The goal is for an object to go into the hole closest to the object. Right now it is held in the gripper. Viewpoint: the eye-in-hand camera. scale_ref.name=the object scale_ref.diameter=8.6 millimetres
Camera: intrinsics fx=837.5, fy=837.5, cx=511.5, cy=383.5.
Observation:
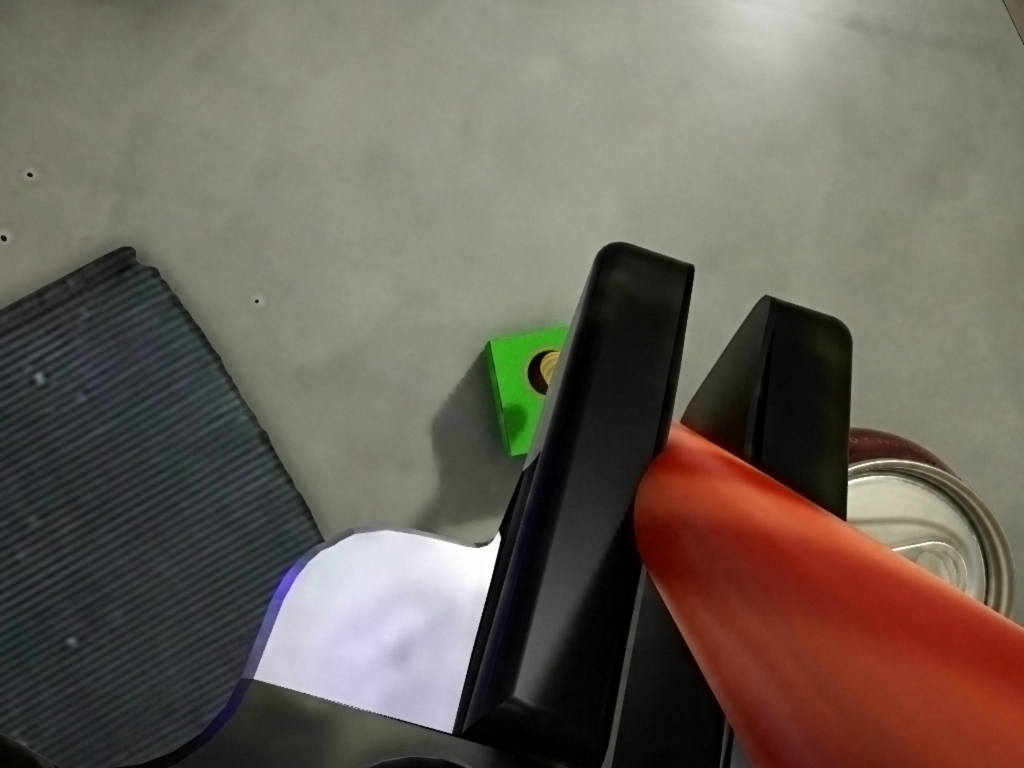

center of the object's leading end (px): x=555, y=367
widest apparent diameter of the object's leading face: 31 px
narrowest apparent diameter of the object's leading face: 31 px
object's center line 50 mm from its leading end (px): x=567, y=378
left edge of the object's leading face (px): x=540, y=367
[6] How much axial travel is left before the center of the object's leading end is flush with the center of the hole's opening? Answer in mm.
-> Hard to tell from nearly end-on: probably 3 to 29 mm. A look from the side would settle it.
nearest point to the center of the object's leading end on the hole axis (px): x=558, y=372
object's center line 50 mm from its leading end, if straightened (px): x=582, y=362
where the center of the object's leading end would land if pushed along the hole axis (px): x=547, y=368
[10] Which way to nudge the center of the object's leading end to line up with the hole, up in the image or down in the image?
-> down
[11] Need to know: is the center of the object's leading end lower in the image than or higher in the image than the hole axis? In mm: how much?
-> higher, 1 mm
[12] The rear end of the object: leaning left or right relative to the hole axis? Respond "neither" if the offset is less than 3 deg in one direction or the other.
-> left
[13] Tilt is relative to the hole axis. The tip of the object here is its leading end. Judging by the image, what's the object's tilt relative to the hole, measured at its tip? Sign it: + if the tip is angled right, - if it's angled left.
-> 4°
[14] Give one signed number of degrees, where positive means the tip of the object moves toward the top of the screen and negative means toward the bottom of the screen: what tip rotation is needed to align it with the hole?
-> -4
